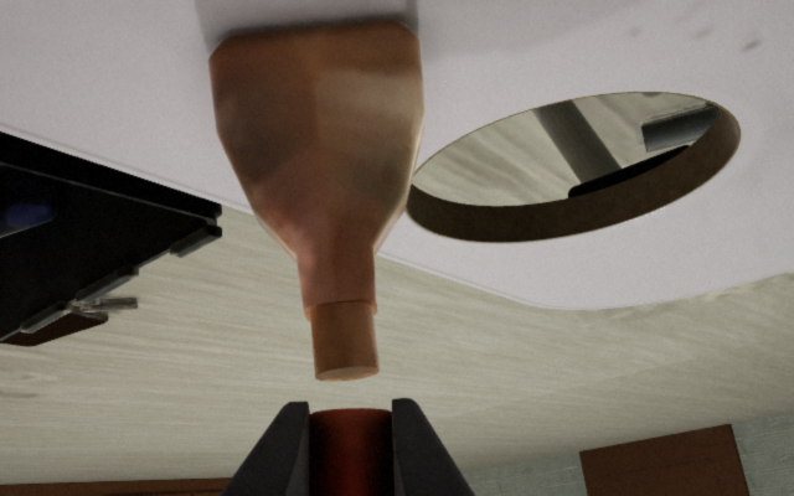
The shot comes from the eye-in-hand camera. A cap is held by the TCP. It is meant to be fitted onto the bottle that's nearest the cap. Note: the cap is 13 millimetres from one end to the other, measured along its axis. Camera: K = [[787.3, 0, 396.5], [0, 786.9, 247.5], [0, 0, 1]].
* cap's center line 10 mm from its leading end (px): (352, 486)
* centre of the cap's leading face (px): (351, 412)

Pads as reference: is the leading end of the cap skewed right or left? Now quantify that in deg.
0 degrees

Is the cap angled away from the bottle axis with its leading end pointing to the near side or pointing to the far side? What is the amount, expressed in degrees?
near side, 3 degrees

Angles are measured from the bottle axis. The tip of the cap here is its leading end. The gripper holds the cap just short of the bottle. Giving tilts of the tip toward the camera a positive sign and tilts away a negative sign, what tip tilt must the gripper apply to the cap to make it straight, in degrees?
-3°
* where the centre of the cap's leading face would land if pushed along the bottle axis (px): (347, 373)
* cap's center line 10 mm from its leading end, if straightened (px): (358, 485)

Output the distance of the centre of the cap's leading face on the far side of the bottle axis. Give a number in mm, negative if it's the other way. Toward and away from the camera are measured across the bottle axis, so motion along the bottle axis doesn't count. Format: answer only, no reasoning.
-0.3
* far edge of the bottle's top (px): (348, 380)
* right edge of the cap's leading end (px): (395, 410)
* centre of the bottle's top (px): (347, 374)

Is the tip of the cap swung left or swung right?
It's swung right.

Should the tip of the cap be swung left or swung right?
It should be swung left.
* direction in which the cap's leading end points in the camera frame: [-0.03, -0.95, 0.30]
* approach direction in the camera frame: [-0.12, -0.93, 0.35]
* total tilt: 6 degrees
